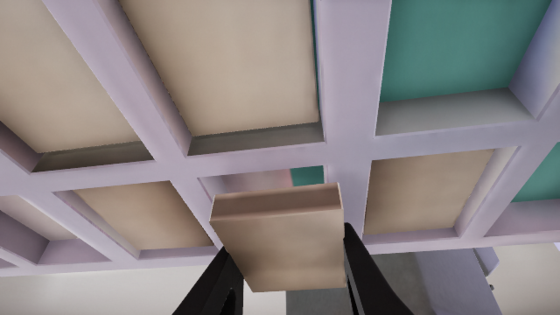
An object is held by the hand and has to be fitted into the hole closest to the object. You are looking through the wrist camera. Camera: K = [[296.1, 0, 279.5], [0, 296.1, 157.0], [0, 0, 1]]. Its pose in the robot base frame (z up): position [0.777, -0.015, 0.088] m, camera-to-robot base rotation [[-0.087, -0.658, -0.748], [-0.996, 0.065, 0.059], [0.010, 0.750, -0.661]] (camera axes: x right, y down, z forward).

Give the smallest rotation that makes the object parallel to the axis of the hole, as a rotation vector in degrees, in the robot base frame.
[1, -4, 0]
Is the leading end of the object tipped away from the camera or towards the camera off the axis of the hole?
away
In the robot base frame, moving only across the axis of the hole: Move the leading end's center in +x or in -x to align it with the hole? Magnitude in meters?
0.0014 m -x
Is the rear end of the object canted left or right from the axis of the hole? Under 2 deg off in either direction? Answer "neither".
neither
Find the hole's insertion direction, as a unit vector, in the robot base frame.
[0.00, 0.00, -1.00]
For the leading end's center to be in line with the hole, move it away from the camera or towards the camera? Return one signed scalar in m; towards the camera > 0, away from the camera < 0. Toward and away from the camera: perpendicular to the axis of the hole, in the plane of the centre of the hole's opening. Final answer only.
-0.0018
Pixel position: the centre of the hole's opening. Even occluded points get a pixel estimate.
(275,217)
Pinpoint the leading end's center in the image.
(288,233)
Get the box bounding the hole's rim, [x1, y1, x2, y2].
[197, 164, 330, 252]
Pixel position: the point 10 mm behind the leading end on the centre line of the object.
(288,260)
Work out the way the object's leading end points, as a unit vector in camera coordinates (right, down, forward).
[0.01, -0.71, 0.71]
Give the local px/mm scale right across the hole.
2.6
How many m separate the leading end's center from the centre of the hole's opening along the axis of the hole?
0.0074 m
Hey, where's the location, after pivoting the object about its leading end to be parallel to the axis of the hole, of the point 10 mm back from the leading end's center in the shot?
(288,261)
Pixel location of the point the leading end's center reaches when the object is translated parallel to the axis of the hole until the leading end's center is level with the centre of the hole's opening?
(287,215)
